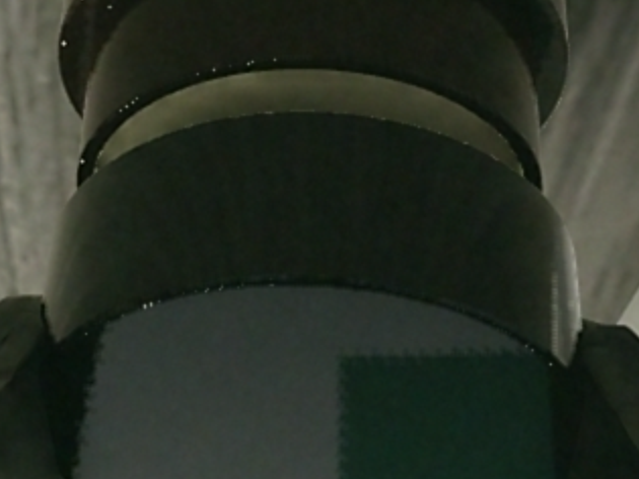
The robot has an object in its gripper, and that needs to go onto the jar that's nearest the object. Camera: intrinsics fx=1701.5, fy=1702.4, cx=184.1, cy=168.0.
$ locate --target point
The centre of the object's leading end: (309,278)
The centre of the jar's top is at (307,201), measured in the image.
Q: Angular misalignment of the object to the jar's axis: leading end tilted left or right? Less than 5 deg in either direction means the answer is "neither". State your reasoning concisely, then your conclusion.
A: Leading end at (309,278)
10 mm back along its center line: (306,378)
If it were straight, that would be at (306,382)
The difference has a component of 0.6 px left
At about 12.12 px/mm, that's 0.6 / 12.12 = 0.0 mm
Its tail end leans asin(0.0 / 10) = 0° that way
Final answer: neither
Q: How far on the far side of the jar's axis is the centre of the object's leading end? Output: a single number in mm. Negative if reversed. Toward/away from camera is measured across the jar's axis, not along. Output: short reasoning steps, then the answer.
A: Leading end at (309,278), jar at (307,201)
Gap along the axis ≈ 5.3 mm
Pushed straight on, it lands at (310,226)
Its miss has a component of 25.2 px to the far side
Scale that way ≈ 6.2 px/mm
Offset = 25.2 / 6.2 = 4.1 mm
Final answer: 4.1
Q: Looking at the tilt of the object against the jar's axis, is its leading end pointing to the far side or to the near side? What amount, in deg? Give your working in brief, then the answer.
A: Leading end at (309,278)
10 mm back along its center line: (306,378)
If it were straight, that would be at (306,382)
The difference has a component of 4.0 px to the near side
At about 5.54 px/mm, that's 4.0 / 5.54 = 0.7 mm
Its tail end leans asin(0.7 / 10) = 4° that way, so its leading end points to the far side
Final answer: 4 deg to the far side
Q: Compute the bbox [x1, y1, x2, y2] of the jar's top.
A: [73, 58, 543, 314]
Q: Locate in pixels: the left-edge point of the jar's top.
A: (74,195)
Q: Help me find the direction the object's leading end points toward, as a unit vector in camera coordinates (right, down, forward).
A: [0.07, -0.78, 0.62]
